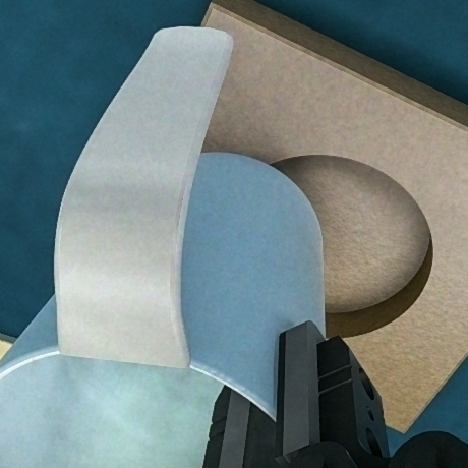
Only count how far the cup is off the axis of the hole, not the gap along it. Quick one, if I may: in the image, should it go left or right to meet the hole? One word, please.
right
